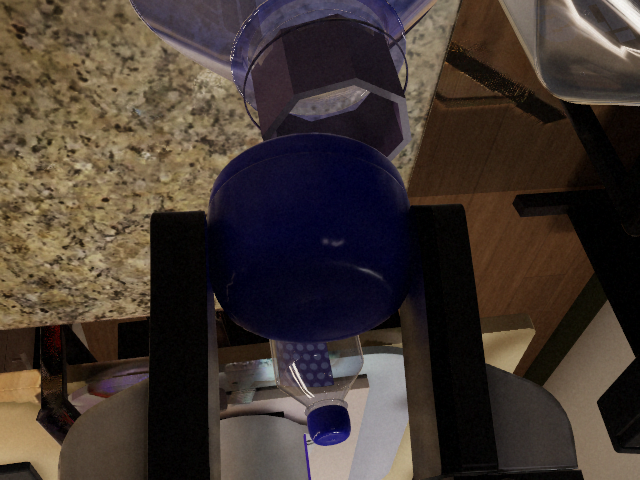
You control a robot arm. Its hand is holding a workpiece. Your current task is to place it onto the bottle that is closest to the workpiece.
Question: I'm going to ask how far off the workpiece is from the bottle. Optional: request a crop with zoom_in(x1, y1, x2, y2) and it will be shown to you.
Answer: zoom_in(80, 10, 470, 400)
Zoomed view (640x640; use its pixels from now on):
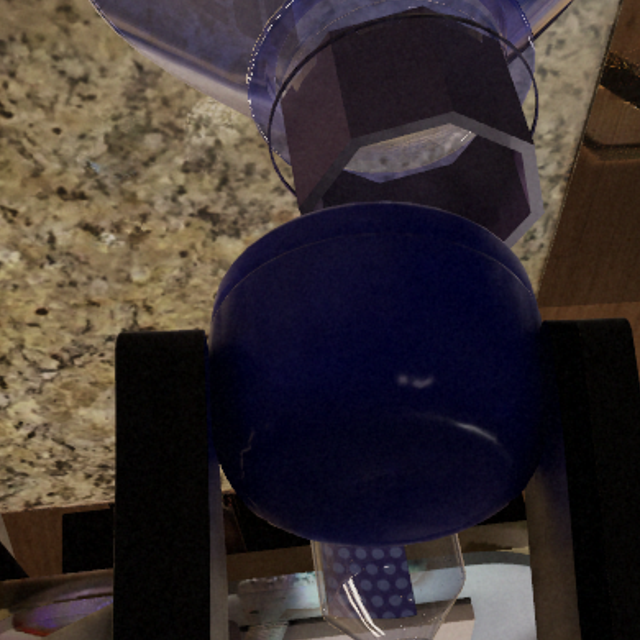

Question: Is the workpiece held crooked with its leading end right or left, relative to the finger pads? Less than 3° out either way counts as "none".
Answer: none

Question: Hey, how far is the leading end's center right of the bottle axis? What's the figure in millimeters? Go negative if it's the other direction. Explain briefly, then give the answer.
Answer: Leading end at (373, 304), bottle at (424, 210)
Gap along the axis ≈ 11.8 mm
Pushed straight on, it lands at (355, 218)
Its miss has a component of 69.2 px left
Scale that way ≈ 9.57 px/mm
Offset = 69.2 / 9.57 = 7.2 mm
Answer: -7.2

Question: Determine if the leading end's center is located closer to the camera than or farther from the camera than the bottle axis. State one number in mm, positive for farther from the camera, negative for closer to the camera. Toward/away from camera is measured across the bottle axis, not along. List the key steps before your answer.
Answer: Leading end at (373, 304), bottle at (424, 210)
Gap along the axis ≈ 11.8 mm
Pushed straight on, it lands at (355, 218)
Its miss has a component of 7.8 px closer to the camera
Scale that way ≈ 6.64 px/mm
Offset = 7.8 / 6.64 = 1.2 mm
Answer: -1.2

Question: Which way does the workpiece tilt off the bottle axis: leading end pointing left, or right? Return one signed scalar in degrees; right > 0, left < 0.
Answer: +6

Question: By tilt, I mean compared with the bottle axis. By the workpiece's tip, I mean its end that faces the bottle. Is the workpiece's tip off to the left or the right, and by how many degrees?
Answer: The right, 6°
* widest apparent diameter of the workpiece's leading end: 316 px
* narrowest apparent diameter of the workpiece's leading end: 200 px
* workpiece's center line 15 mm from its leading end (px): (382, 432)
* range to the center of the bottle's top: 12.8 cm
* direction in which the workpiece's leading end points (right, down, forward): [-0.06, -0.81, 0.58]
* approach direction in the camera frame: [-0.16, -0.79, 0.59]
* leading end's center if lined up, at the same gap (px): (446, 295)
